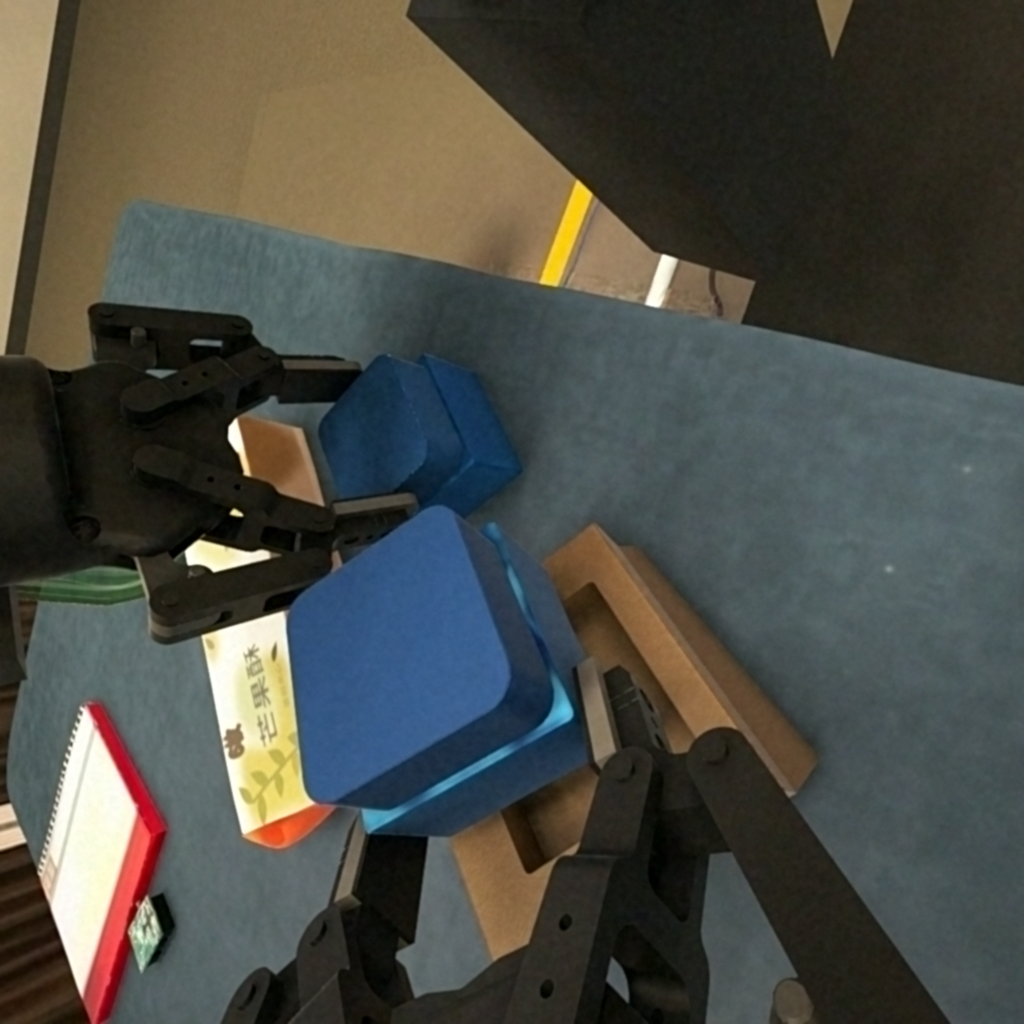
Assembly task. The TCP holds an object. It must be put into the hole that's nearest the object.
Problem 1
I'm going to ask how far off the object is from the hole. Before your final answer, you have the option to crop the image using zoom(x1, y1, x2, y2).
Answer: zoom(230, 350, 790, 910)
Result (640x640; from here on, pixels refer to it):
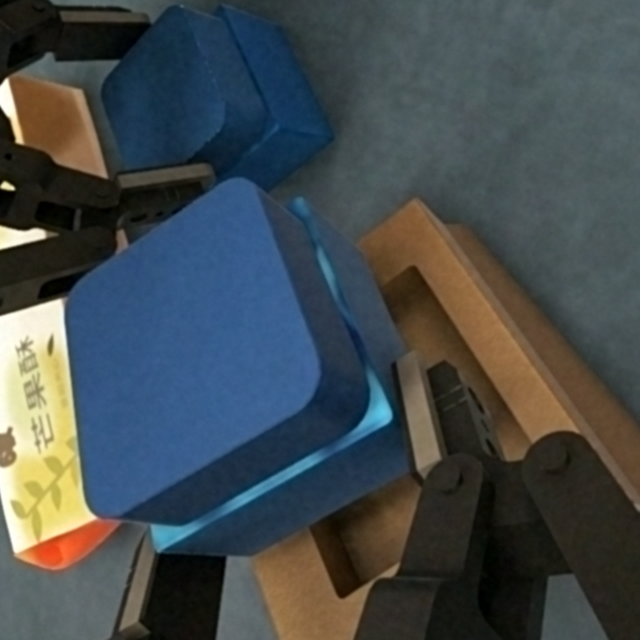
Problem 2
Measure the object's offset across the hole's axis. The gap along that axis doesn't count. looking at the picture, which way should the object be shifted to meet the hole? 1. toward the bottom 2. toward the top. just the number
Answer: 1
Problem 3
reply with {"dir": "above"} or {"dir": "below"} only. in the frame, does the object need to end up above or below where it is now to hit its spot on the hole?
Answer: {"dir": "below"}
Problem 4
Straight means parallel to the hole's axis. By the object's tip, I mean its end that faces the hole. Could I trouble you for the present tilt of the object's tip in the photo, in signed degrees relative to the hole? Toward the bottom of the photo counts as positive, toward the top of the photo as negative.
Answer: +3°
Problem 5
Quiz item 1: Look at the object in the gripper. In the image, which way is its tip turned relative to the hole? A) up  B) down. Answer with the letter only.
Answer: B
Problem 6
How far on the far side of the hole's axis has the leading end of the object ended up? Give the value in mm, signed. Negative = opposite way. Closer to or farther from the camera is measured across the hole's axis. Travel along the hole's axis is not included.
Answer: +17.3
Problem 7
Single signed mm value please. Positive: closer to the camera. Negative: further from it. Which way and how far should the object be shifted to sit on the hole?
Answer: 17.3
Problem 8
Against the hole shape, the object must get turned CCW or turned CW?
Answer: CCW
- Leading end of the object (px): (307, 392)
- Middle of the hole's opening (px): (379, 419)
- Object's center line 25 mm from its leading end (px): (259, 371)
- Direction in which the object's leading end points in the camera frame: [0.47, 0.45, 0.76]
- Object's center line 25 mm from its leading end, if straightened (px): (258, 377)
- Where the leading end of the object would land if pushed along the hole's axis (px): (329, 399)
